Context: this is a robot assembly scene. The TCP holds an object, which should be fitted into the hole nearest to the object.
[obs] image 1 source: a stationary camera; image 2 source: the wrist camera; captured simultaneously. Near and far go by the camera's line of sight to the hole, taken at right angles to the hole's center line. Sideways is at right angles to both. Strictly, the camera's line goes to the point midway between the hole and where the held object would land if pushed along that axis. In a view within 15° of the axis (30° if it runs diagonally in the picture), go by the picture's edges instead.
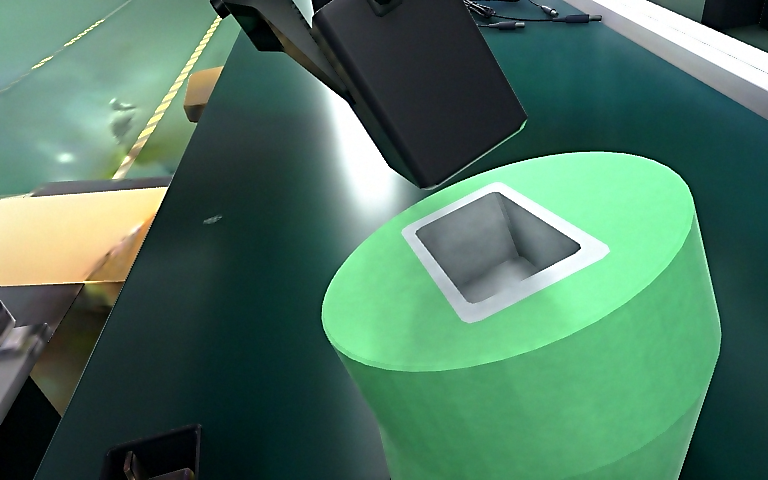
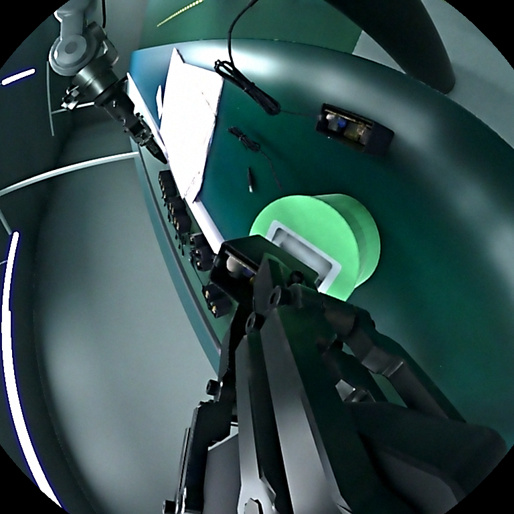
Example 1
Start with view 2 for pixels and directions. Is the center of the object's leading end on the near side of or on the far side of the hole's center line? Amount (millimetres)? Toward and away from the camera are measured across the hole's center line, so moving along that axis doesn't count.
0 mm
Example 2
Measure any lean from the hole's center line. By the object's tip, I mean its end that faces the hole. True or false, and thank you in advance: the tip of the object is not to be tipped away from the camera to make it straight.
True
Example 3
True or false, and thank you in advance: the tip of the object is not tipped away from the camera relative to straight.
False
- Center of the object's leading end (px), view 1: (449, 150)
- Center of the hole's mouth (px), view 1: (485, 238)
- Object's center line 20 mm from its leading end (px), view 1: (405, 78)
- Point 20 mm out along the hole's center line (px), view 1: (458, 170)
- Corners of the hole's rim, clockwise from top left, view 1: (413, 231), (495, 189), (586, 248), (471, 306)
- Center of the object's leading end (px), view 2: (279, 268)
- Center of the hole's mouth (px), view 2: (296, 259)
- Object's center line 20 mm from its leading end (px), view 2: (266, 276)
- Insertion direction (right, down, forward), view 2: [0.60, -0.22, 0.77]
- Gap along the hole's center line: 26 mm
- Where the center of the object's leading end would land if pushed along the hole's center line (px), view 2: (296, 259)
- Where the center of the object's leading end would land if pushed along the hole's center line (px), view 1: (485, 238)
